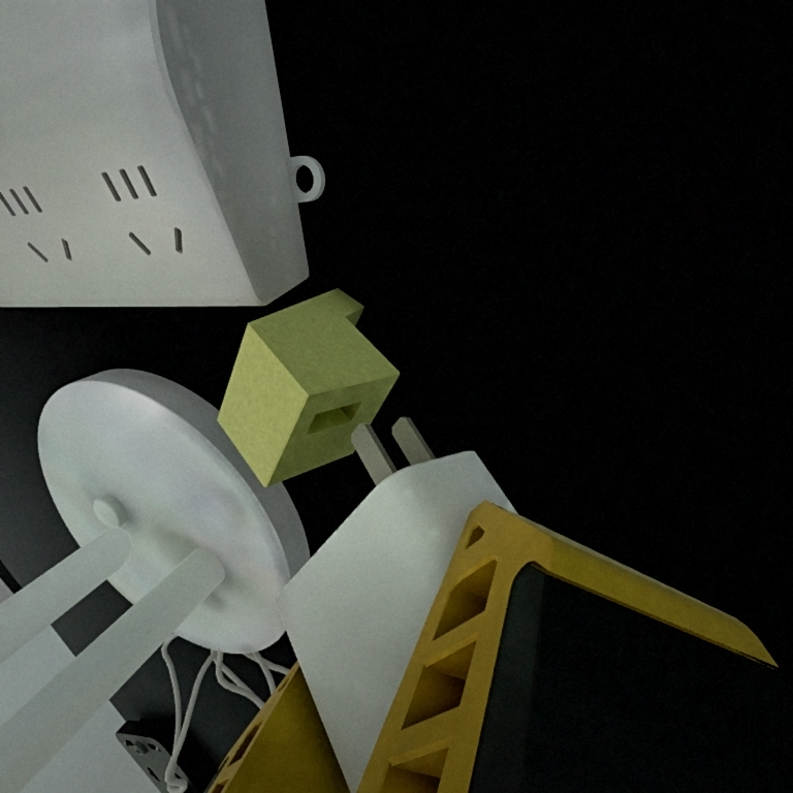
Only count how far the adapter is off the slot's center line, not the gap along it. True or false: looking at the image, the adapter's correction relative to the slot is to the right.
False

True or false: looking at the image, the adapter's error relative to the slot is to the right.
True

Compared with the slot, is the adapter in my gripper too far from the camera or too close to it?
It's too close to the camera.

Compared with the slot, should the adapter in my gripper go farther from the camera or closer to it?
It should go farther from the camera.

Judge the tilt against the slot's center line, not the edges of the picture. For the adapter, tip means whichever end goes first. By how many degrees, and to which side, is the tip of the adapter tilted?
10.0° to the right
